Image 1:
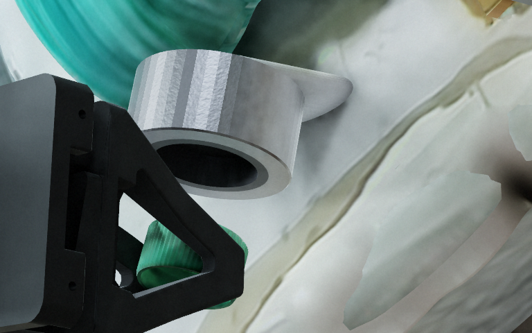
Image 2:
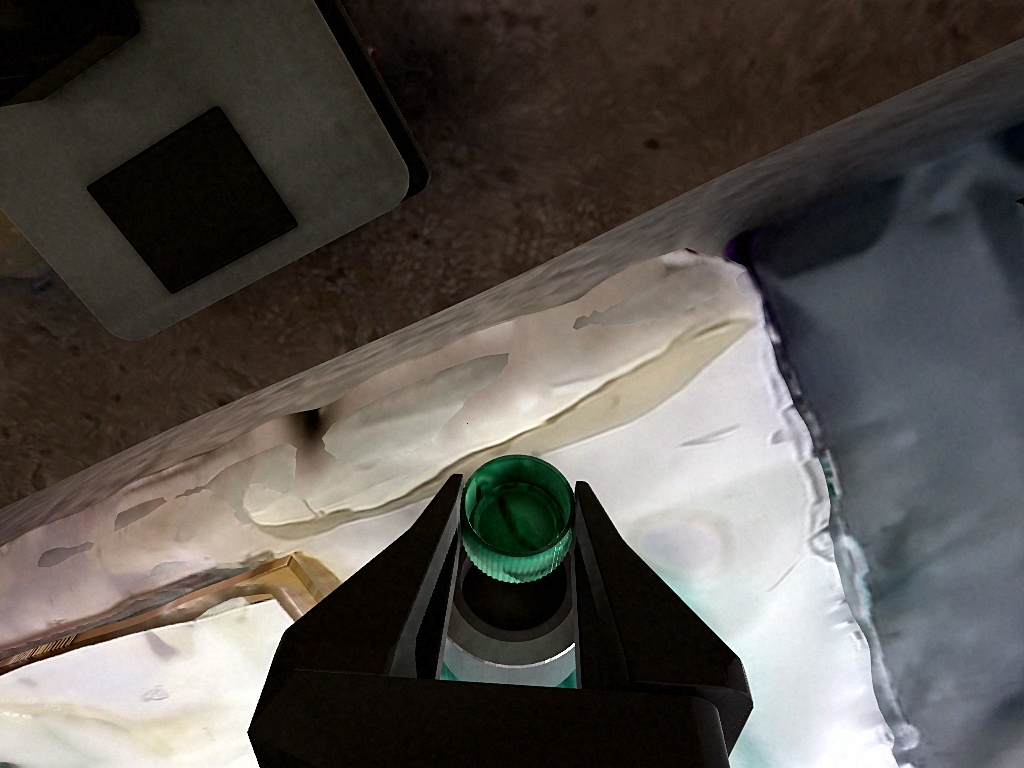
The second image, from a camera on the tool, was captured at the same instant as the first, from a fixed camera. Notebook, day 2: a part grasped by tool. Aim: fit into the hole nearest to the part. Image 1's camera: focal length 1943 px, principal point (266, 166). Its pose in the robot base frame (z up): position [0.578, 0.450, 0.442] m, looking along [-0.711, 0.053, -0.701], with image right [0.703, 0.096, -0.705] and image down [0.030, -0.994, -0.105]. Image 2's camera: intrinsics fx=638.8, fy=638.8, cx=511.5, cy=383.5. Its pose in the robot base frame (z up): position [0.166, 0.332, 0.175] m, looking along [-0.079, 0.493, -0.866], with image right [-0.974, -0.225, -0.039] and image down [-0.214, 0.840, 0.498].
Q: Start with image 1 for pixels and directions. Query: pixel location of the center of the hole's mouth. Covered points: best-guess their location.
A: (205, 166)
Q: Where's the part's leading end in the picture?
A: (199, 237)
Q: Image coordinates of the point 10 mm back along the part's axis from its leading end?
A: (191, 267)
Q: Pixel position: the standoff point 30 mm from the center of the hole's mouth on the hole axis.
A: (187, 256)
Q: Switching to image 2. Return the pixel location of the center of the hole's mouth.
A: (513, 577)
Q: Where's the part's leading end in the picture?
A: (516, 531)
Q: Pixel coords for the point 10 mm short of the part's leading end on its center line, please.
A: (517, 515)
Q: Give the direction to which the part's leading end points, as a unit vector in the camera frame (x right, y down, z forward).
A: [-0.02, 0.62, 0.78]
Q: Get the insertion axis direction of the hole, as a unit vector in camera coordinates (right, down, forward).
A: [-0.03, 0.69, 0.72]
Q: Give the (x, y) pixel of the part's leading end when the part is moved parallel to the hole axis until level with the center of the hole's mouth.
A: (513, 569)
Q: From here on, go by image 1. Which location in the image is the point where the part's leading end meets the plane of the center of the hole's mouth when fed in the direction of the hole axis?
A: (212, 169)
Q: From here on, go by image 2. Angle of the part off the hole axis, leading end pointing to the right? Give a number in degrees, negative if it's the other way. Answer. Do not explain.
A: 0
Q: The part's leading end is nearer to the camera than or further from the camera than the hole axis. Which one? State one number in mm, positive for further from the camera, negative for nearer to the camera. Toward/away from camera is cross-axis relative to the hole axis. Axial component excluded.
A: 2.9
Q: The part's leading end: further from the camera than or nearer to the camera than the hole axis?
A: further
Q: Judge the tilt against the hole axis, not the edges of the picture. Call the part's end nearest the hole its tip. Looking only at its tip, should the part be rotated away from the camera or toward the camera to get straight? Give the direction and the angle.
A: Toward the camera, 5°
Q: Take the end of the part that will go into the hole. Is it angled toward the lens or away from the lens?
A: Away from the lens
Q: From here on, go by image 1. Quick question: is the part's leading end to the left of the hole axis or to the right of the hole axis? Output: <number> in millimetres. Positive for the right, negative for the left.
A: 2.3
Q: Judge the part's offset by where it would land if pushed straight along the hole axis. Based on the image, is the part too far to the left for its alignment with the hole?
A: No
